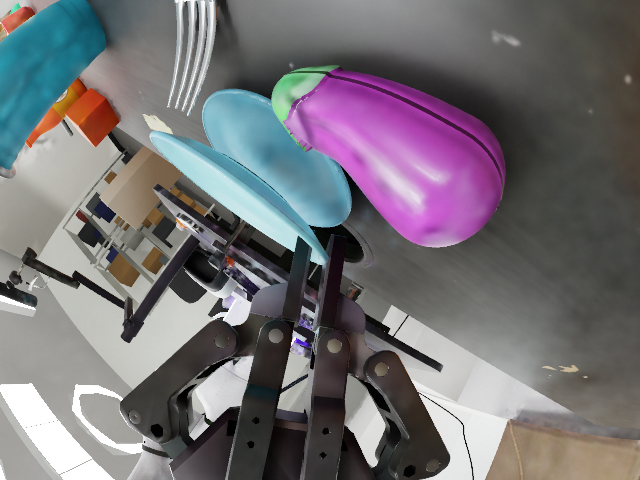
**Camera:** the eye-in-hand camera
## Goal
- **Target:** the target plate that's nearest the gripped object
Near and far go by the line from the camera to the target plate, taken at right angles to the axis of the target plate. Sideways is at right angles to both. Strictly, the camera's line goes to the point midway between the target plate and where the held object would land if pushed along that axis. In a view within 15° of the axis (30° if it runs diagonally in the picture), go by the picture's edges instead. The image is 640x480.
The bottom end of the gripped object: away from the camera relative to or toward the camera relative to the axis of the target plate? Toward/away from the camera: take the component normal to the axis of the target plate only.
toward
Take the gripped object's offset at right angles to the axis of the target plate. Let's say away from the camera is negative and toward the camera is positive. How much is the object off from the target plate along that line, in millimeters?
+15.6 mm
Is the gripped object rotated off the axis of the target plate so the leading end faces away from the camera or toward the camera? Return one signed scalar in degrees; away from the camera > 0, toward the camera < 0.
-9
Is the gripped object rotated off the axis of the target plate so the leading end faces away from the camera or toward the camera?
toward
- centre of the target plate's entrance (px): (267, 166)
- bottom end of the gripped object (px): (249, 184)
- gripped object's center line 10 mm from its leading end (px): (236, 201)
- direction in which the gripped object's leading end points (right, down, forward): [0.54, -0.82, 0.16]
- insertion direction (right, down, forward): [0.53, -0.78, 0.33]
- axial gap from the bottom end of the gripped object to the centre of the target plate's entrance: 0.0201 m
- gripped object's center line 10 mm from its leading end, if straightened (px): (235, 200)
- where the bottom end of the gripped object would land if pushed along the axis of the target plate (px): (275, 155)
